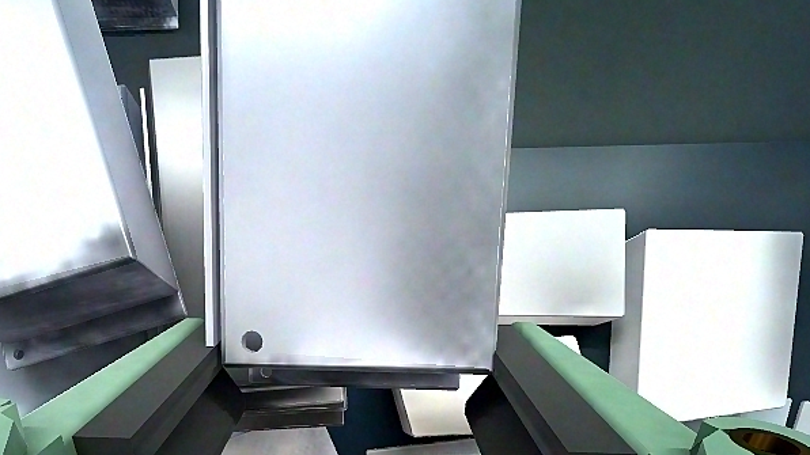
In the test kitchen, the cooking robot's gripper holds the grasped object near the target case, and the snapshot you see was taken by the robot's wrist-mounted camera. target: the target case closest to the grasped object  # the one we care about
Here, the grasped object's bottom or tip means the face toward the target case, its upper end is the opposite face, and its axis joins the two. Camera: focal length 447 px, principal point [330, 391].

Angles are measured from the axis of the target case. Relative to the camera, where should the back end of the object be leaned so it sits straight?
Away from the camera
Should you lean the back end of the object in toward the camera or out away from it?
away
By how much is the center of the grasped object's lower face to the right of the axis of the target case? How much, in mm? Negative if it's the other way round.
31.5
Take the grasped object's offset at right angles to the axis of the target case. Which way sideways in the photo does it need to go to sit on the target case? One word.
left
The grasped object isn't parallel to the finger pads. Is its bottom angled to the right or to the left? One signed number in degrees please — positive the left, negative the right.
0
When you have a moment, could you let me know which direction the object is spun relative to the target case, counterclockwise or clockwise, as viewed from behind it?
Clockwise
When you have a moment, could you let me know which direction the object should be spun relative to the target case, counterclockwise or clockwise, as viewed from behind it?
Counterclockwise
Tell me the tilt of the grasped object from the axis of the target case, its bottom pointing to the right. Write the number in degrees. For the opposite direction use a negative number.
7
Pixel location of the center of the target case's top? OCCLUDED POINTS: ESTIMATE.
[245, 217]
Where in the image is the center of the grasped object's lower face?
[358, 158]
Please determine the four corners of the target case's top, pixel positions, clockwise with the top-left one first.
[145, 56], [317, 43], [347, 380], [172, 395]
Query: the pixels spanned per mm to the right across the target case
3.4
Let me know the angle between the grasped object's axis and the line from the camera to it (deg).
20
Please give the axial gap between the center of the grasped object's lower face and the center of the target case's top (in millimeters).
25.1
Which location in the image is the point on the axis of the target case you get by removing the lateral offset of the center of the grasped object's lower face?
[227, 174]
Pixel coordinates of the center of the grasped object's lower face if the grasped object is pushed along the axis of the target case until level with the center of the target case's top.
[351, 204]
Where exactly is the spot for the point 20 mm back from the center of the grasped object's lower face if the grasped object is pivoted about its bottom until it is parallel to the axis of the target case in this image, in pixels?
[366, 102]
